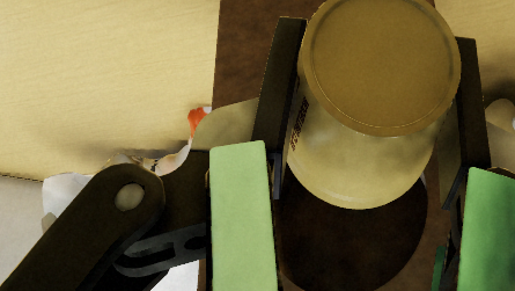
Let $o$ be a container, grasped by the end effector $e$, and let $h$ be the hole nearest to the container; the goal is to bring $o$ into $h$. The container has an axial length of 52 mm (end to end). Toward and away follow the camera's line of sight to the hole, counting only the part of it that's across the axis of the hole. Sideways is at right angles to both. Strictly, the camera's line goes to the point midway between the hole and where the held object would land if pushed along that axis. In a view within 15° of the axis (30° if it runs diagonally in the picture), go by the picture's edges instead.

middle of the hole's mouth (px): [343, 199]
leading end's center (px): [357, 125]
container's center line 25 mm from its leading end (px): [368, 93]
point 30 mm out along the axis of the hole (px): [324, 168]
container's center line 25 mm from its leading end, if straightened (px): [343, 89]
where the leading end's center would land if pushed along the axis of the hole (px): [365, 145]
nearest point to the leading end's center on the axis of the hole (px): [333, 182]

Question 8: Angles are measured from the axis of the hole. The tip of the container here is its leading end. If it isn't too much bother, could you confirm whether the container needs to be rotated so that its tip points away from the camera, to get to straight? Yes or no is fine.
No

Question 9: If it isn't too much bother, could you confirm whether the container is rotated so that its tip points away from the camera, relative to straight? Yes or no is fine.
Yes

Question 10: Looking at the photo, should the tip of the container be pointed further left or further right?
It should be pointed further right.

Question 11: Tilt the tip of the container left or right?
Right

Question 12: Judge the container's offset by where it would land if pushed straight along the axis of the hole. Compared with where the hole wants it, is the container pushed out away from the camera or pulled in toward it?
Pushed out

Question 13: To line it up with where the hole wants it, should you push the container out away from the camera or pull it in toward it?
Pull in
